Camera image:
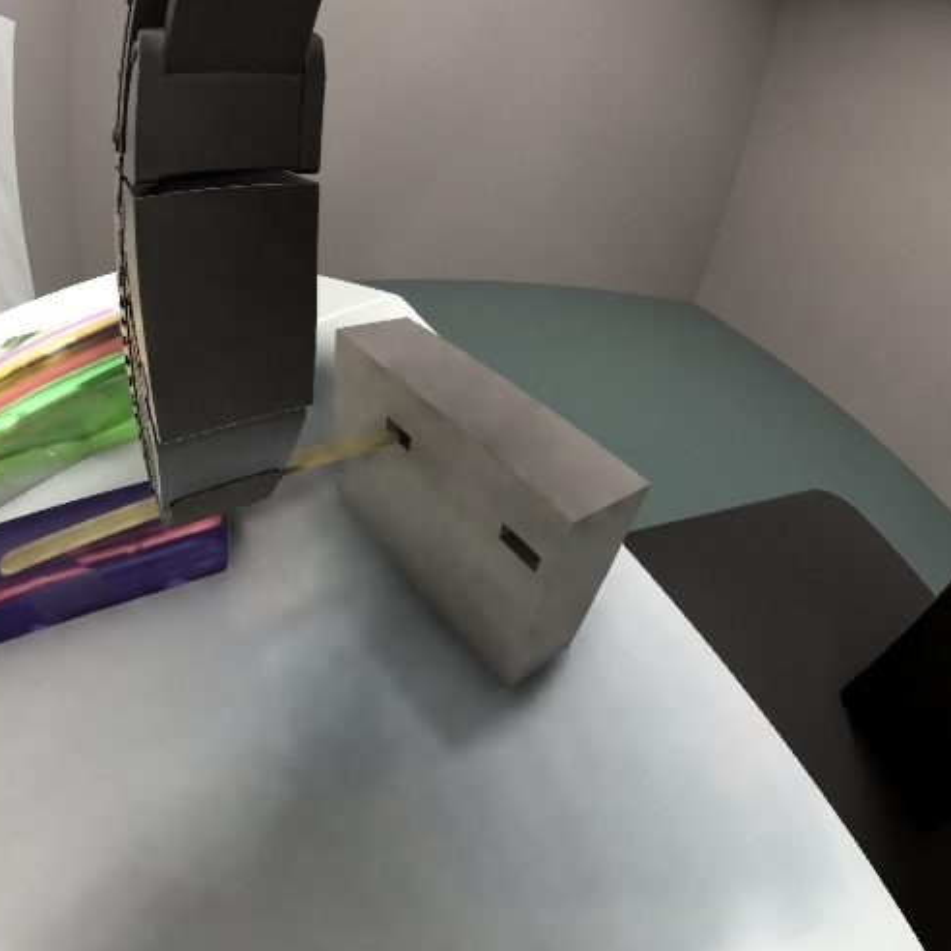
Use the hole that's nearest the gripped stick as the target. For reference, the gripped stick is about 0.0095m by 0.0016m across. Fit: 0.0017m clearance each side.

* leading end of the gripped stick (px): (395, 434)
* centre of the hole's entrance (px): (397, 433)
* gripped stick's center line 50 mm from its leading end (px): (223, 483)
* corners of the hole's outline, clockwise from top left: (386, 415), (411, 437), (409, 452), (385, 430)
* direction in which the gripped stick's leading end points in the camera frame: [0.78, -0.33, 0.54]
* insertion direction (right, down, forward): [0.78, -0.36, 0.51]
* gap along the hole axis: 0.0010 m
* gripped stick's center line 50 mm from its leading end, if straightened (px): (225, 490)
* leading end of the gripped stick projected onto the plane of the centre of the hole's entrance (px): (398, 433)
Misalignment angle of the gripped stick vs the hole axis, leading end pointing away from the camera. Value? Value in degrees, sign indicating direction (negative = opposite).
1
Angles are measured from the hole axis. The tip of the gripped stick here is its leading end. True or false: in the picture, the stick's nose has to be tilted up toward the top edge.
True
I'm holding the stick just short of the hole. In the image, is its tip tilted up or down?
Down
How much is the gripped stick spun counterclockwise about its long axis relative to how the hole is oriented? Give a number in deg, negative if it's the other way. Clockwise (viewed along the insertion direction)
16
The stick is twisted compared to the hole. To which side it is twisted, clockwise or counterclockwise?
Counterclockwise
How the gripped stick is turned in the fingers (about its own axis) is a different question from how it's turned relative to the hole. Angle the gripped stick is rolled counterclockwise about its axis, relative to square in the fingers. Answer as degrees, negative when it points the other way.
19
